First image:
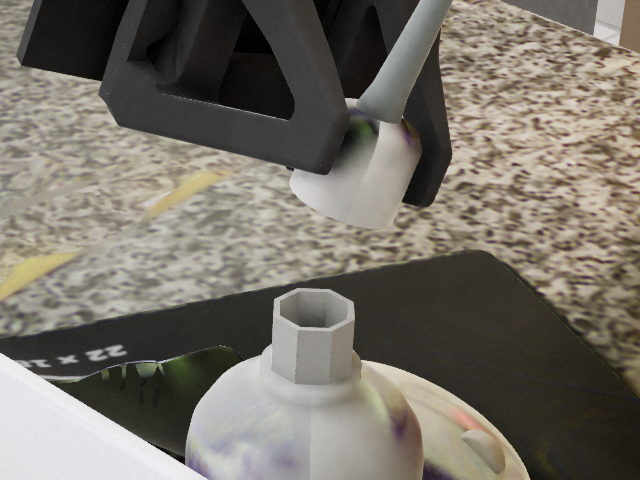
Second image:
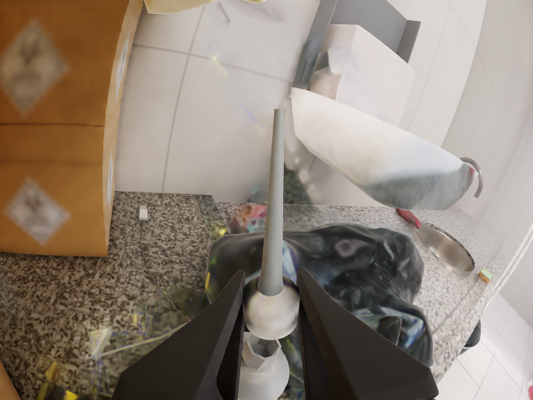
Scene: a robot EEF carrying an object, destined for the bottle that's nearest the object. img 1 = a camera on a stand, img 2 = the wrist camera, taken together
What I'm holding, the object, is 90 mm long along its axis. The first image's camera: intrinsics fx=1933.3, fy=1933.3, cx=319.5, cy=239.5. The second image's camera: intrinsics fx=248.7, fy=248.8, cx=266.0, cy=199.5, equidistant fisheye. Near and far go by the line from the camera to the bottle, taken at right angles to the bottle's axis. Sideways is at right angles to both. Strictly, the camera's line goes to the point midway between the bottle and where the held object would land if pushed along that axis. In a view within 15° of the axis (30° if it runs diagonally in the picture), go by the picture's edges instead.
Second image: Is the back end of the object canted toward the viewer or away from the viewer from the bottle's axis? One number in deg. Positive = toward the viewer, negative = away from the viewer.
+9
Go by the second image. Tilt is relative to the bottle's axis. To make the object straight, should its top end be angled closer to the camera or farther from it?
It should be angled farther from the camera.
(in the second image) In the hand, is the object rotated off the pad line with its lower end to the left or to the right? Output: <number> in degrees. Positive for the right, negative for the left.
+1
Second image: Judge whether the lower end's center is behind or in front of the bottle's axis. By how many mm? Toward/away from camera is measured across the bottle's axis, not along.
2.5 mm in front
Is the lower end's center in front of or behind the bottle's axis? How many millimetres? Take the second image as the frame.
2.5 mm in front
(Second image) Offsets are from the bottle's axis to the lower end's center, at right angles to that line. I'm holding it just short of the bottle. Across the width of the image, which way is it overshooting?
To the left.
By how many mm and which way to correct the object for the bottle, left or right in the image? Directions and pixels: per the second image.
4.5 mm right
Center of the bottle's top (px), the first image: (314, 308)
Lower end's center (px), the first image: (341, 201)
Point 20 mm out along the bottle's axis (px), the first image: (318, 234)
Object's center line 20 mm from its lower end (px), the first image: (372, 123)
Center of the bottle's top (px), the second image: (264, 344)
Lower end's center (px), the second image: (271, 317)
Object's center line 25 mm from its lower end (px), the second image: (270, 283)
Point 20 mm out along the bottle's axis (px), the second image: (276, 326)
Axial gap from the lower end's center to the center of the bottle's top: 27.5 mm
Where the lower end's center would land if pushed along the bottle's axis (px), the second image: (255, 343)
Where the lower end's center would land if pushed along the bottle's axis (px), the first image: (334, 305)
